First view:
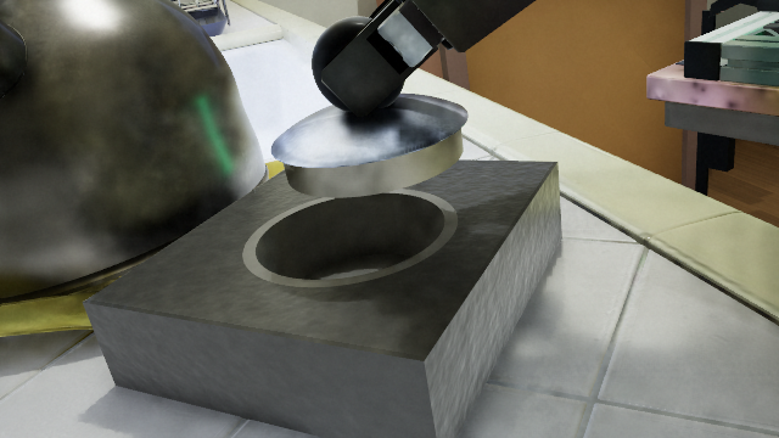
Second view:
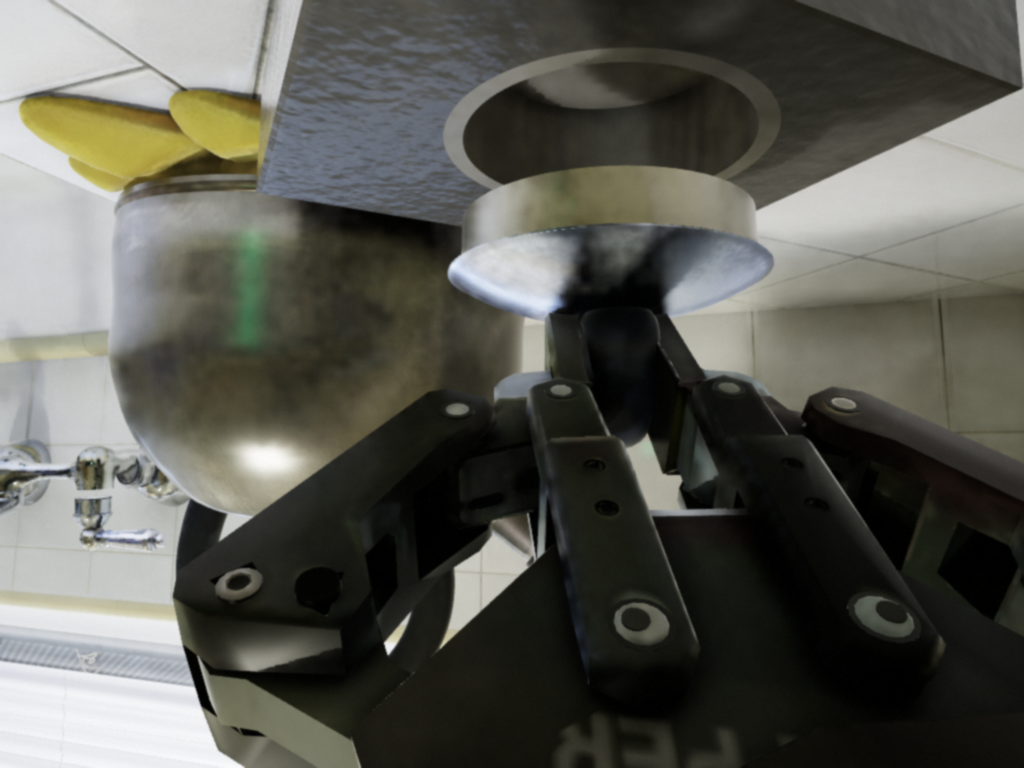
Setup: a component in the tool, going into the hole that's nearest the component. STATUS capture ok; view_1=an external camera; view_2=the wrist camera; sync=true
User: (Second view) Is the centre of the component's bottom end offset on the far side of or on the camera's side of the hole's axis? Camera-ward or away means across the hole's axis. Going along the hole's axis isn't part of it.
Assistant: camera's side

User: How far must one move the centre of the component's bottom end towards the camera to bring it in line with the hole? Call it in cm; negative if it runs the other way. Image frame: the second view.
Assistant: -1.5

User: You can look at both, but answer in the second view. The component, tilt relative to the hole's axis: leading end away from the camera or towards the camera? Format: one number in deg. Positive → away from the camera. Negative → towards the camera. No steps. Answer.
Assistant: -1

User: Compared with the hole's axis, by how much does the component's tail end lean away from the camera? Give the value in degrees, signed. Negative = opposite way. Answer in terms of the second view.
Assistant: 1

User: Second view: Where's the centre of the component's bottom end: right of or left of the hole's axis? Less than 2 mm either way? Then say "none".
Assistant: none
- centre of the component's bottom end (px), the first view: [374, 160]
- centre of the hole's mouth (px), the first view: [349, 231]
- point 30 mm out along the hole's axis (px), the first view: [335, 160]
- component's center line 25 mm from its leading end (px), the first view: [362, 97]
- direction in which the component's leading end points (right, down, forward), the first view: [0.17, 0.89, 0.41]
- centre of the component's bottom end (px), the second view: [604, 225]
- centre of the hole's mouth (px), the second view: [606, 145]
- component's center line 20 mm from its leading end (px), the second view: [605, 307]
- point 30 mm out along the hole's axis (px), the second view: [607, 255]
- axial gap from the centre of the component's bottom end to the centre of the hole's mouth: 2.7 cm
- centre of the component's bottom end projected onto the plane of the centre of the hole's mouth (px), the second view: [604, 118]
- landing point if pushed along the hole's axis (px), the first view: [385, 223]

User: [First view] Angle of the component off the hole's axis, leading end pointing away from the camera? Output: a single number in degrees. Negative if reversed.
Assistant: 0

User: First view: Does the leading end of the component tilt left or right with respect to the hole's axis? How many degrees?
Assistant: 1° right
